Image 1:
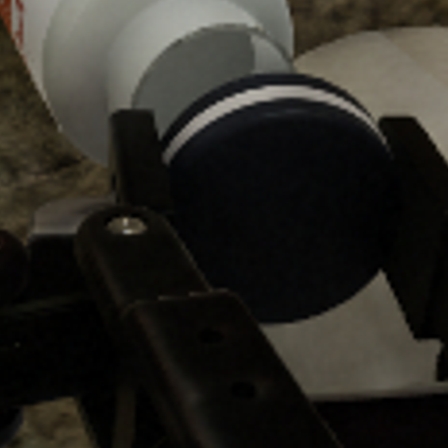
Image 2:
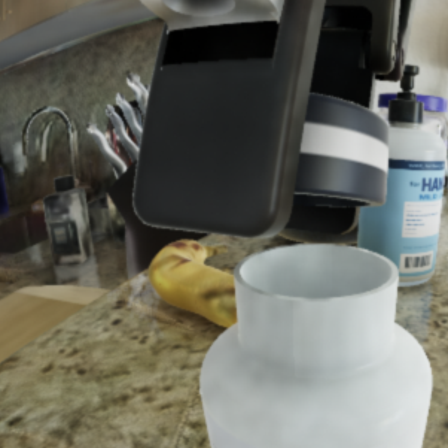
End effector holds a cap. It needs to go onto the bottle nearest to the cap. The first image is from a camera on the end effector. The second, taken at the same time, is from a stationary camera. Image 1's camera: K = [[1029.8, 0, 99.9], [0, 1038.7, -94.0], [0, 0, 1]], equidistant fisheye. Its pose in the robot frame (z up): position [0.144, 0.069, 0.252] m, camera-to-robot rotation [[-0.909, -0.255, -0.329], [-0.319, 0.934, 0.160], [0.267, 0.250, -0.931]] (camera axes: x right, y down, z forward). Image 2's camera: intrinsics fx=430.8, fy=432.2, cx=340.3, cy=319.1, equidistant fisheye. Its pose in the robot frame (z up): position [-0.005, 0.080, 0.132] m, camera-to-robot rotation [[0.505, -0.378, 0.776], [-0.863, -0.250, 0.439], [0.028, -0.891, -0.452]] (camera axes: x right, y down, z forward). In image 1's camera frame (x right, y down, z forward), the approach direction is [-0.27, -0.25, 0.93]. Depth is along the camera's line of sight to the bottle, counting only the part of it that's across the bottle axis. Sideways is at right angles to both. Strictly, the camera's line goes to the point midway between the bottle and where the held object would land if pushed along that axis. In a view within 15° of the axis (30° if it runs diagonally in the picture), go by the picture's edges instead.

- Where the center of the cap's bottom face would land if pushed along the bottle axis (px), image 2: [274, 271]
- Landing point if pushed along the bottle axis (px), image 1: [236, 143]
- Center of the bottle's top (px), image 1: [216, 109]
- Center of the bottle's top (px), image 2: [316, 267]
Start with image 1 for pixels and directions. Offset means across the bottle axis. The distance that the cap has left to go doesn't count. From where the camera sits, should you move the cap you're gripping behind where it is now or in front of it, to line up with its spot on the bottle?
In front
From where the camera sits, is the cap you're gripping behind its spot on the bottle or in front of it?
Behind
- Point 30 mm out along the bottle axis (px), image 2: [318, 107]
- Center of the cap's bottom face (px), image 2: [272, 199]
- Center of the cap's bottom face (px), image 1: [268, 180]
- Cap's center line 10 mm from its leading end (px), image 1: [278, 212]
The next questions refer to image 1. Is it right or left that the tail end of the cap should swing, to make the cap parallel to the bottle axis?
Right
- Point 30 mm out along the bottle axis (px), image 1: [290, 195]
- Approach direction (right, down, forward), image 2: [-0.03, 0.89, 0.45]
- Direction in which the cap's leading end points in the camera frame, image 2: [-0.06, 0.98, 0.21]
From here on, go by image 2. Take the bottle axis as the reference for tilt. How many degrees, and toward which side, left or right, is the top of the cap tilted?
3.6 degrees, right
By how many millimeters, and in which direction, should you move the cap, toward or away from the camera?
2.0 mm away from the camera
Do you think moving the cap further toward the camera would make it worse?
Yes
